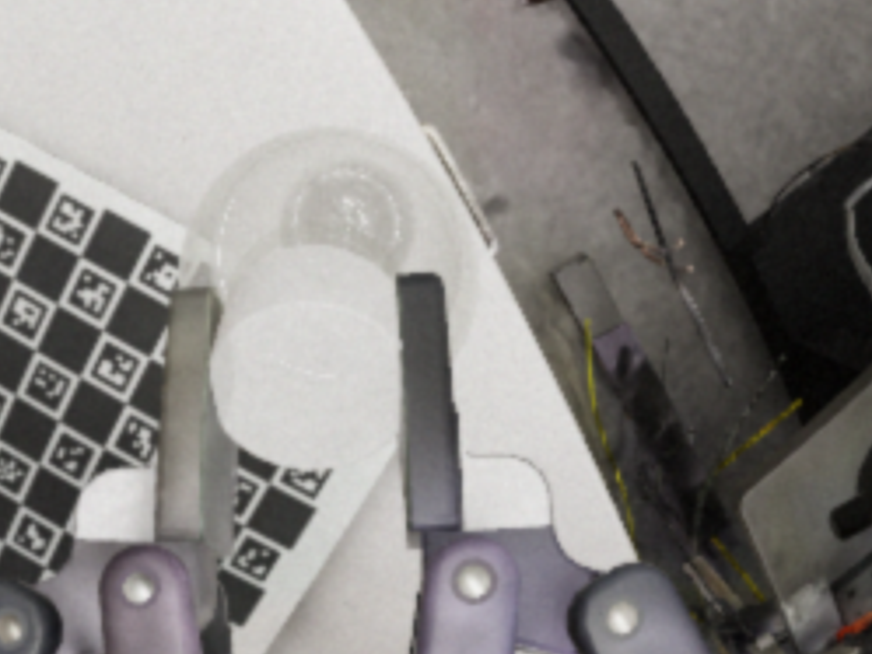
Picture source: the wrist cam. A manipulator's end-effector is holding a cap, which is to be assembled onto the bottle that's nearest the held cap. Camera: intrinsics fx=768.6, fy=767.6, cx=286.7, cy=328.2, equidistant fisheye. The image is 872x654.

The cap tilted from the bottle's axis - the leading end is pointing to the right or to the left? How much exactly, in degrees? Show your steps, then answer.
Leading end at (314, 329)
10 mm back along its center line: (312, 363)
If it were straight, that would be at (310, 342)
The difference has a component of 1.6 px to the right
At about 6.77 px/mm, that's 1.6 / 6.77 = 0.2 mm
Its back end leans asin(0.2 / 10) = 1° that way, so its leading end points to the left
=> left, 1°
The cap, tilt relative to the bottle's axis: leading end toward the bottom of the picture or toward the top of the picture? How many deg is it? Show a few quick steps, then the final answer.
Leading end at (314, 329)
10 mm back along its center line: (312, 363)
If it were straight, that would be at (310, 342)
The difference has a component of 22.3 px toward the bottom of the picture
At about 6.6 px/mm, that's 22.3 / 6.6 = 3.4 mm
Its back end leans asin(3.4 / 10) = 20° that way, so its leading end points toward the top of the picture
=> up, 20°
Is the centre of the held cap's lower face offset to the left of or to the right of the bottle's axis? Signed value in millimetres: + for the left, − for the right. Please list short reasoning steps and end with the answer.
Leading end at (314, 329), bottle at (317, 314)
Gap along the axis ≈ 11.2 mm
Pushed straight on, it lands at (318, 316)
Its miss has a component of 0.7 px to the right
Scale that way ≈ 5.75 px/mm
Offset = 0.7 / 5.75 = 0.1 mm
=> -0.1
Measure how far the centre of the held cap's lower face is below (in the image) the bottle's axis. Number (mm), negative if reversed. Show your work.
Leading end at (314, 329), bottle at (317, 314)
Gap along the axis ≈ 11.2 mm
Pushed straight on, it lands at (318, 316)
Its miss has a component of 2.7 px toward the bottom of the picture
Scale that way ≈ 5.66 px/mm
Offset = 2.7 / 5.66 = 0.5 mm
=> 0.5
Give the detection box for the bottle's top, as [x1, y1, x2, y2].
[224, 219, 412, 405]
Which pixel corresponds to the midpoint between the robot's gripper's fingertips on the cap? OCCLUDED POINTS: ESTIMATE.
(312, 306)
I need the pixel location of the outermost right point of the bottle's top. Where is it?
(413, 315)
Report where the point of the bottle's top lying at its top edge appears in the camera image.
(318, 218)
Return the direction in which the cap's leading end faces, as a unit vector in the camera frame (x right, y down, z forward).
[0.07, -0.51, 0.86]
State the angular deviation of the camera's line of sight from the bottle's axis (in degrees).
11°
